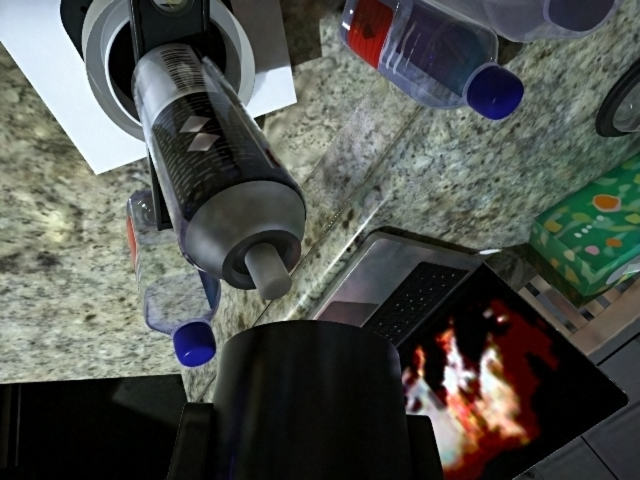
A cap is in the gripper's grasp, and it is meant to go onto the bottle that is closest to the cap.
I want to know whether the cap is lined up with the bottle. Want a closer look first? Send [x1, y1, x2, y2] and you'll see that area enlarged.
[110, 130, 460, 480]
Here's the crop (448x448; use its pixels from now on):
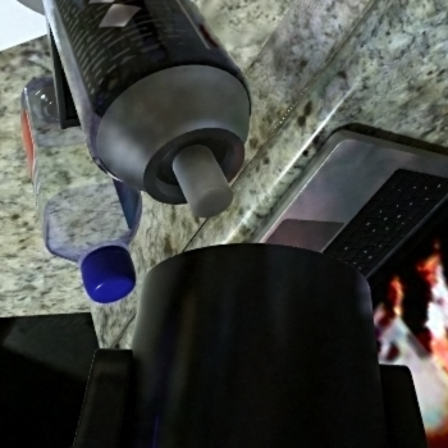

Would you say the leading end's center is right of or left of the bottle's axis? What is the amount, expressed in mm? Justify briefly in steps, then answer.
Leading end at (256, 296), bottle at (213, 205)
Gap along the axis ≈ 28.3 mm
Pushed straight on, it lands at (212, 205)
Its miss has a component of 1.3 px left
Scale that way ≈ 3.84 px/mm
Offset = 1.3 / 3.84 = 0.3 mm
Answer: 0.3 mm left

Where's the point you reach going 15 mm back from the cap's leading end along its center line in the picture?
(254, 365)

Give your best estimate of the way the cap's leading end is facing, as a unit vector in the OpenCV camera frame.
[0.01, -0.77, 0.64]

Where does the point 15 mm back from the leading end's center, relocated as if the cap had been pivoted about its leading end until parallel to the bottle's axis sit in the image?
(285, 357)

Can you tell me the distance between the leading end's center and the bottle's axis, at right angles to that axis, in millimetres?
0.6
